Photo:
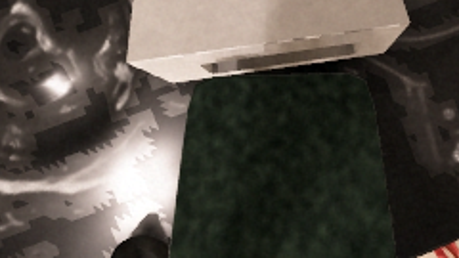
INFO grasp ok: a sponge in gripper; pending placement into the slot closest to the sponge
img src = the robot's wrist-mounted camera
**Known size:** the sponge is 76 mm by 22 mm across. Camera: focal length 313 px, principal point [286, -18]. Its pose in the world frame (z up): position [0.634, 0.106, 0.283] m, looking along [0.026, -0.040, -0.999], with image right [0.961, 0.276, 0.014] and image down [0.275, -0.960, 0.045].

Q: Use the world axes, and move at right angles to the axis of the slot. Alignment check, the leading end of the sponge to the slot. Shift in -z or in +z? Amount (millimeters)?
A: Unclear from this view: somewhere between 22 mm -z and 3 mm -z. A closer look or another angle would help.

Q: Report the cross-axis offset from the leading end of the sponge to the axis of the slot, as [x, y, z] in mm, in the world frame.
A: [3.4, -4.6, -9.8]

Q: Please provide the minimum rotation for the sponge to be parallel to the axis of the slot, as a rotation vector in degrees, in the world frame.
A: [0, 3, 5]

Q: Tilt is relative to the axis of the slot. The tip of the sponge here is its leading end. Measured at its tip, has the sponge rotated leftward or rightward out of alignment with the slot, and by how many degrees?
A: Rightward, 6°

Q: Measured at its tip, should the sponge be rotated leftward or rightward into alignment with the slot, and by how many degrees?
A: Leftward, 6°

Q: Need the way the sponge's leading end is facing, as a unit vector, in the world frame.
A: [-0.25, 0.82, -0.52]

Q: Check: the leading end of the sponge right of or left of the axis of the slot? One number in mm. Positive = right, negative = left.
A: -2

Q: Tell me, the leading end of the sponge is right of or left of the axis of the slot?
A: left

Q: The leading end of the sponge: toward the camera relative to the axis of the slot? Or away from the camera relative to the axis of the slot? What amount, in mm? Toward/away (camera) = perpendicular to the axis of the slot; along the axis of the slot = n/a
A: Unclear from this view: probably between 19 mm toward and 3 mm toward. A closer look or another angle would help.

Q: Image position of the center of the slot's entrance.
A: [282, 59]

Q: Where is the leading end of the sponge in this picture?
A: [281, 77]

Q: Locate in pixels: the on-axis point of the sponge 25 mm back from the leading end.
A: [281, 140]

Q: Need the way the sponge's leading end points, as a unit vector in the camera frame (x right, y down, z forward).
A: [-0.02, -0.88, 0.48]

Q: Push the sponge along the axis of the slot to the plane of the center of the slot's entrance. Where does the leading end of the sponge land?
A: [278, 53]

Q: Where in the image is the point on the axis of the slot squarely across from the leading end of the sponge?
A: [285, 81]

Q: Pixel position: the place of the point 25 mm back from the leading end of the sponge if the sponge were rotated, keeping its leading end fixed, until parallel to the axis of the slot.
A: [288, 139]
